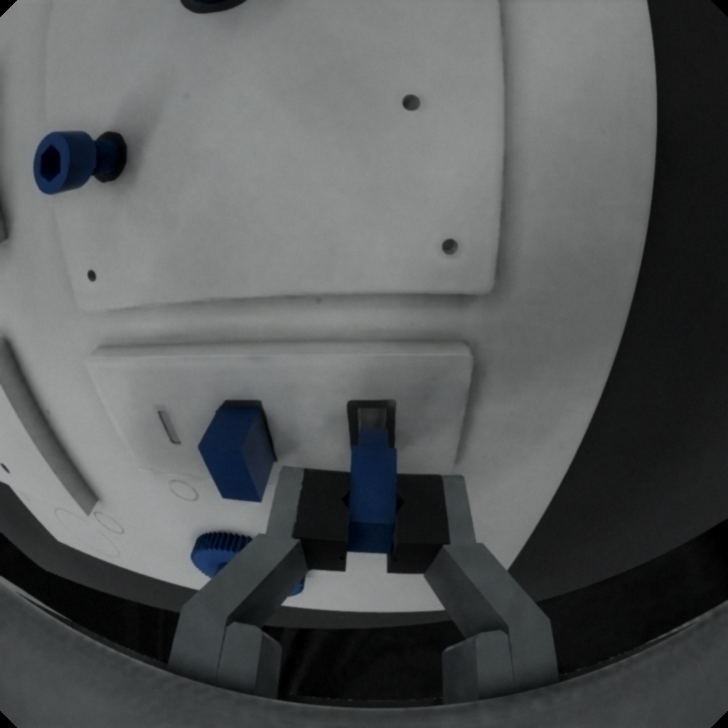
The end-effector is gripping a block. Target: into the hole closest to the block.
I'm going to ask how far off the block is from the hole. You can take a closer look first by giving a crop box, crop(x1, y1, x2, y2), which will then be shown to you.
crop(240, 340, 480, 580)
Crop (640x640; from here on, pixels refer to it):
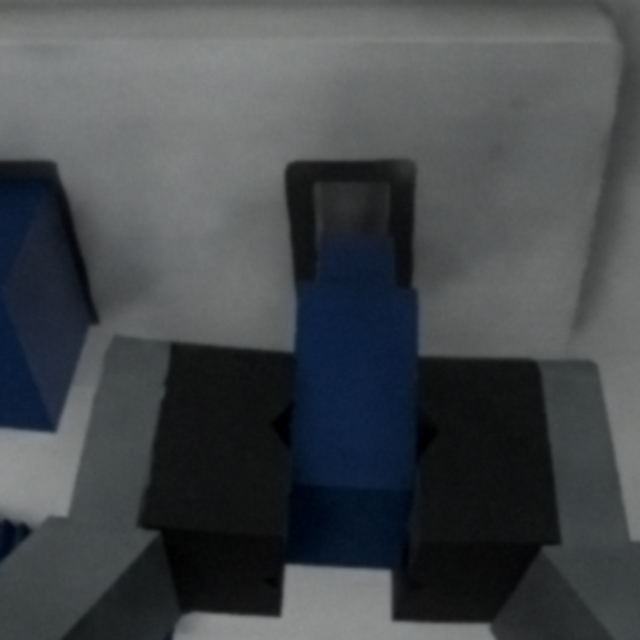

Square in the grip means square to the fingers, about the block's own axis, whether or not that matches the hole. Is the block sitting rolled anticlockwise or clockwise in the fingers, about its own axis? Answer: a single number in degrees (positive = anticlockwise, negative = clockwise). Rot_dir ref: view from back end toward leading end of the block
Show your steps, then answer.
Across its leading end, its midline runs from [314, 311] to [382, 316]
Square in the fingers, that would run from [314, 311] to [382, 315]
So it's rolled about 0°
Answer: 0

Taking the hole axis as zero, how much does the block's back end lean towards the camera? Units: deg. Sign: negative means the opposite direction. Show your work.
If it were straight, the block would be seen about 47° from end-on
It's seen about 38° from end-on
Its back end leans 47 - 38 = 9° nearer to the camera, so its leading end points further from the camera
Answer: +9

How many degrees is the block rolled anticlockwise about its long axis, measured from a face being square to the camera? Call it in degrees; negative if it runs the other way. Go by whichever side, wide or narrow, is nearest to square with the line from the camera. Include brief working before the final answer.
Across its leading end, its midline runs from [314, 311] to [382, 316]
Square to the camera, that would run from [314, 313] to [383, 314]
So it's rolled about 4° clockwise
Answer: -4

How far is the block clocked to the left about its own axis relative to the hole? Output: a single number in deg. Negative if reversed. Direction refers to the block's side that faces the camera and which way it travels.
-5

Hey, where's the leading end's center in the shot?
[348, 313]

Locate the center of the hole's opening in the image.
[352, 254]

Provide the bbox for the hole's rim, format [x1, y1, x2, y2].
[312, 181, 390, 318]

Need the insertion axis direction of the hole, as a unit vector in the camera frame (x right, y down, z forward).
[0.04, -0.52, 0.85]

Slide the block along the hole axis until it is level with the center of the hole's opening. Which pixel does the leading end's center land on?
[350, 252]

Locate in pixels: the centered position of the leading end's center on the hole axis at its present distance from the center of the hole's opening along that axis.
[350, 315]
